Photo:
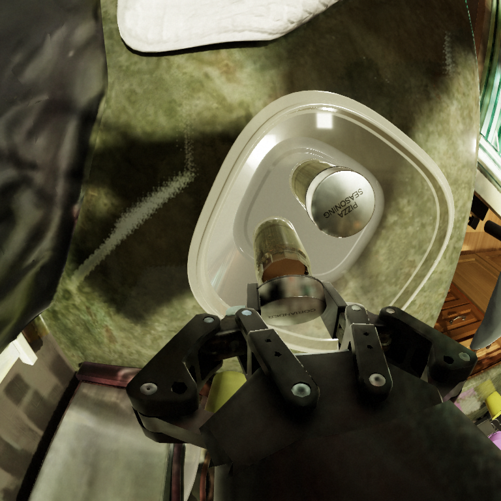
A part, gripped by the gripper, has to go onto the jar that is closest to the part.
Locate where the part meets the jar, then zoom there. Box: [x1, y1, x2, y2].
[220, 230, 350, 360]
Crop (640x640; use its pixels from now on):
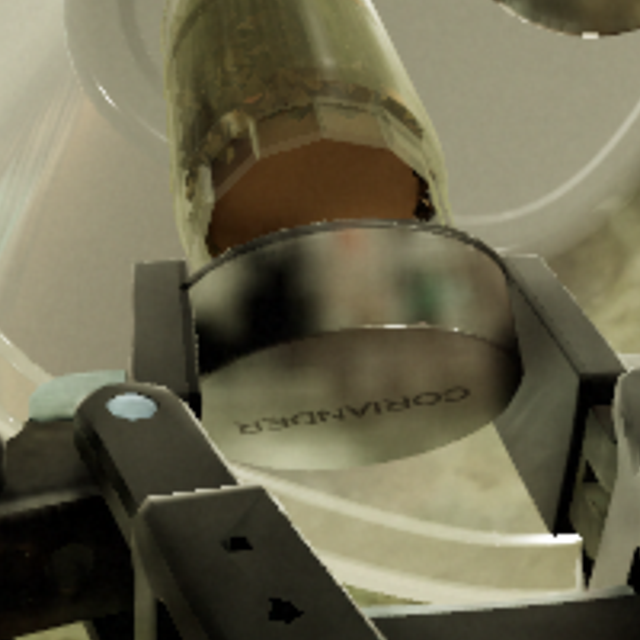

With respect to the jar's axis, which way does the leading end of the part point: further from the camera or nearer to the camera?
nearer

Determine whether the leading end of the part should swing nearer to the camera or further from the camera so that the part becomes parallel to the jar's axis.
further

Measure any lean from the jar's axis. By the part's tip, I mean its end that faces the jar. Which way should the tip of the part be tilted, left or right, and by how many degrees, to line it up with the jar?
Left, 7.3 degrees

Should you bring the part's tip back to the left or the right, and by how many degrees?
The left, 7.3°

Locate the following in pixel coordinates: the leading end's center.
[340, 307]

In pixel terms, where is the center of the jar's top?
[326, 251]

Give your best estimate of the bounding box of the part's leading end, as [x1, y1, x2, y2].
[168, 213, 510, 381]

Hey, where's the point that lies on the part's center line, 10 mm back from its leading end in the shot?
[347, 377]

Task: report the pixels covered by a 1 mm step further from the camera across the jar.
6.0

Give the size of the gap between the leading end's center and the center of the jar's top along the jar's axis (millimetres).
13.4

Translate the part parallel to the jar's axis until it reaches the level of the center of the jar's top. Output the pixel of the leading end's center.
[326, 252]

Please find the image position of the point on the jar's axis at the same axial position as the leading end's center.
[340, 306]

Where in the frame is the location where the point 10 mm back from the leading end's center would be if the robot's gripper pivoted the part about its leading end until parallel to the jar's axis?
[352, 353]
